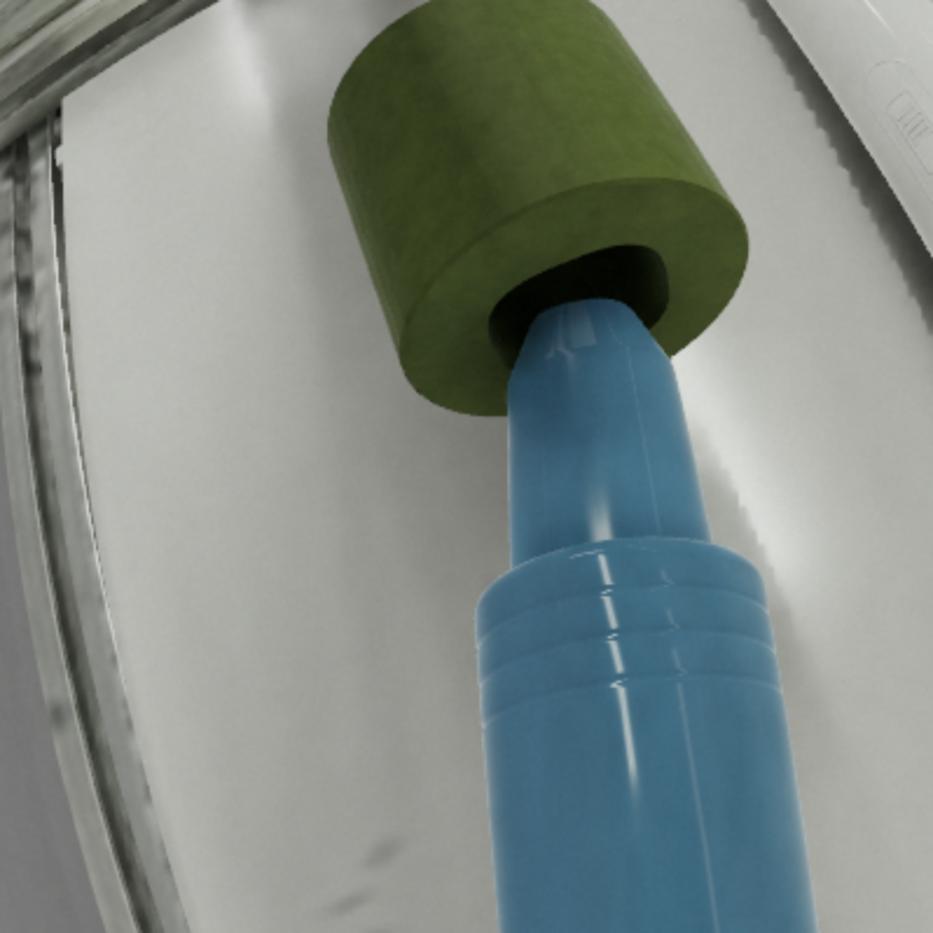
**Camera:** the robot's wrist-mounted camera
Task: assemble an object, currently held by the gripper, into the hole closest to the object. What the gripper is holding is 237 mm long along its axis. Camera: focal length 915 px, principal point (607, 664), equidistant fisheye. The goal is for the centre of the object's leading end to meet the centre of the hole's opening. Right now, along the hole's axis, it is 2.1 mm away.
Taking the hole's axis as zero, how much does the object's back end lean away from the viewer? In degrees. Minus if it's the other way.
-7

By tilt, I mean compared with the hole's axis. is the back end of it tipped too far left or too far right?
left

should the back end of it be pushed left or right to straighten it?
right

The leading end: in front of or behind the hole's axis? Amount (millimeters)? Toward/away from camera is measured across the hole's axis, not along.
2.5 mm behind

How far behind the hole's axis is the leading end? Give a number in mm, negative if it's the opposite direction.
2.5

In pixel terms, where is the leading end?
(587, 337)

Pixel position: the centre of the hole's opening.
(581, 313)

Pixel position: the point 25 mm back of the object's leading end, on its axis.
(608, 510)

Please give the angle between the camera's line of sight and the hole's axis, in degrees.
58

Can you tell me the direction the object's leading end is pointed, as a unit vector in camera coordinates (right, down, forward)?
[-0.11, -0.96, 0.28]

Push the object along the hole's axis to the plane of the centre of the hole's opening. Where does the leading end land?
(581, 325)

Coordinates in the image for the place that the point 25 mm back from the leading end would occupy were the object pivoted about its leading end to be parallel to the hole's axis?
(662, 503)
